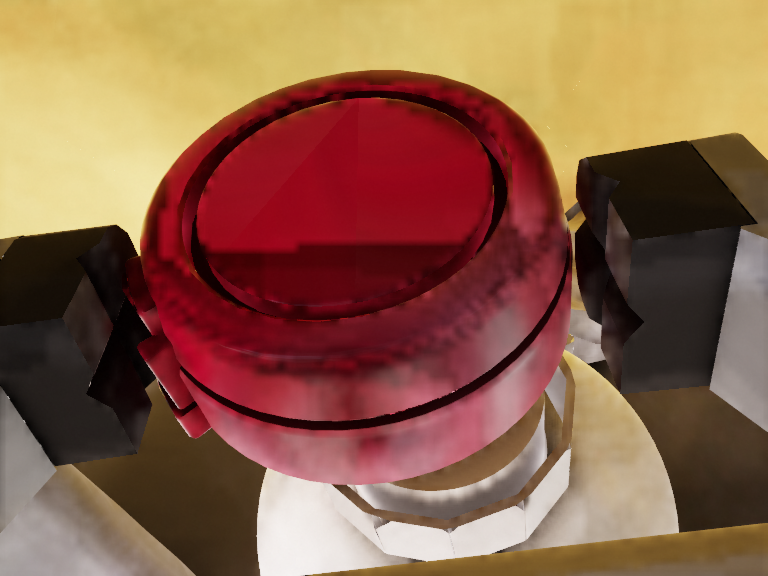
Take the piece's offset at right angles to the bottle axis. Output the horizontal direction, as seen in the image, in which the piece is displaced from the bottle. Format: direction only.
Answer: left
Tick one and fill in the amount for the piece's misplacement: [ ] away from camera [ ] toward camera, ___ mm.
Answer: Toward camera, 3.8 mm
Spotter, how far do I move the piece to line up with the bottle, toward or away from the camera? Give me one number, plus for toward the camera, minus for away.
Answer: -3.8 mm
